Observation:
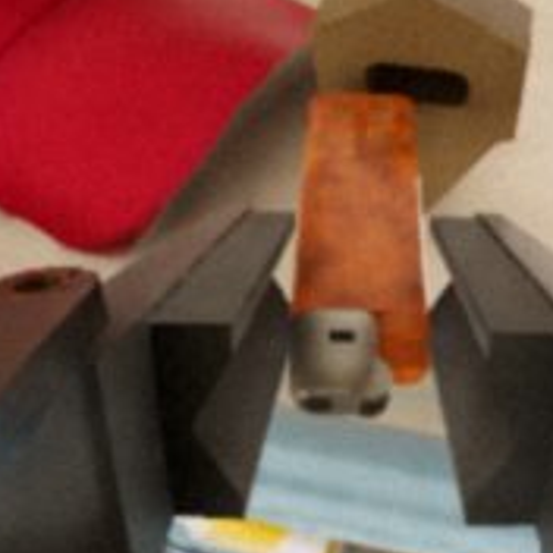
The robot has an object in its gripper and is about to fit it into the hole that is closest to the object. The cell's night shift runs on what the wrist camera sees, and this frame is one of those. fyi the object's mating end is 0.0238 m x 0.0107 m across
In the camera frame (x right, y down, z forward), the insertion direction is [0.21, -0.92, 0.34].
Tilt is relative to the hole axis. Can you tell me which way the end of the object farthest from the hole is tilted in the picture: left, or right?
Right

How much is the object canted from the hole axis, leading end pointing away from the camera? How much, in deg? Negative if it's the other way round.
11

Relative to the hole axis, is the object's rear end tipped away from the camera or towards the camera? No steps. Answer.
Towards

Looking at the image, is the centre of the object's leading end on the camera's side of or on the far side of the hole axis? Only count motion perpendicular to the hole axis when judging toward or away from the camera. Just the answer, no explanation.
Far side

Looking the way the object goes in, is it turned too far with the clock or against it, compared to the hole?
With it

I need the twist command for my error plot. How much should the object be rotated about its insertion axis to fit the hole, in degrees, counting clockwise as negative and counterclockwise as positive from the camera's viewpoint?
5°

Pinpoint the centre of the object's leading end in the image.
[361, 109]

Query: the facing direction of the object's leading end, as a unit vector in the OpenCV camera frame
[0.00, -0.88, 0.48]

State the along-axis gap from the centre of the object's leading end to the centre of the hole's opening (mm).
7.8

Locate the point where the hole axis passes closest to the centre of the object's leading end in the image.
[410, 106]

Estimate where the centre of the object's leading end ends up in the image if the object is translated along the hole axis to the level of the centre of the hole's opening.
[368, 88]
